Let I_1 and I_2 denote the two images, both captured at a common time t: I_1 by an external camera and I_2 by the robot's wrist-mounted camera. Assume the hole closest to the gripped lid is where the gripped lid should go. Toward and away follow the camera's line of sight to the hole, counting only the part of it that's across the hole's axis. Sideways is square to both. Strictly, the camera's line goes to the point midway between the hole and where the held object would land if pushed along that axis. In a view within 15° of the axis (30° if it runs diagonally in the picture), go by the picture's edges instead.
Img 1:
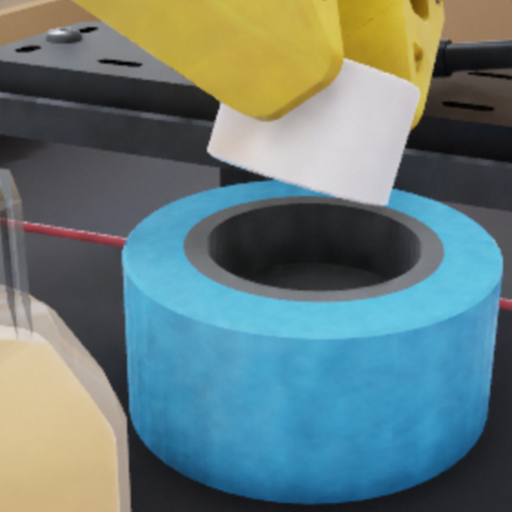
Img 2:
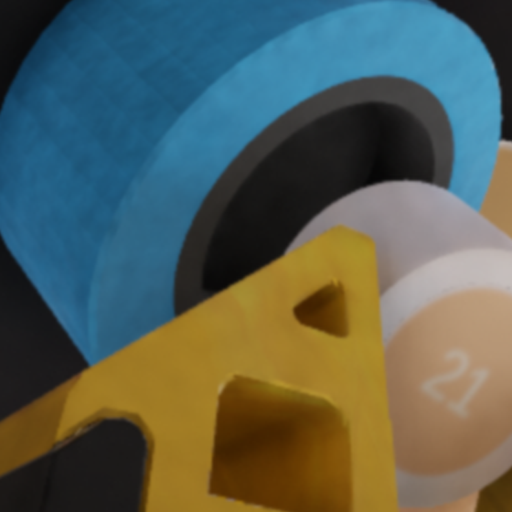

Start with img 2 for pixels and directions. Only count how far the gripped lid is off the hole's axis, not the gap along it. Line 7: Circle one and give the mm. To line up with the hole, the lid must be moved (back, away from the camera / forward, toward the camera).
Forward, toward the camera, 3 mm
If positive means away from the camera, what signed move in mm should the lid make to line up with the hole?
-3 mm
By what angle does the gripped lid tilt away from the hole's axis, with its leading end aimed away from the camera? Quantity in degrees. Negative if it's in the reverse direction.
22
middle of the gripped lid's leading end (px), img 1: (297, 179)
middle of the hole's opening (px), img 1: (314, 242)
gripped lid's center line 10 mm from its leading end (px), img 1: (316, 116)
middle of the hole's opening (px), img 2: (328, 226)
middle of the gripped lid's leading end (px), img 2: (382, 297)
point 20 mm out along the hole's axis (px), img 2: (437, 328)
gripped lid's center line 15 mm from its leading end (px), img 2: (441, 362)
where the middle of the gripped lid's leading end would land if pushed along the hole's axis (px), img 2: (328, 245)
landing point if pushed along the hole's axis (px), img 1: (295, 243)
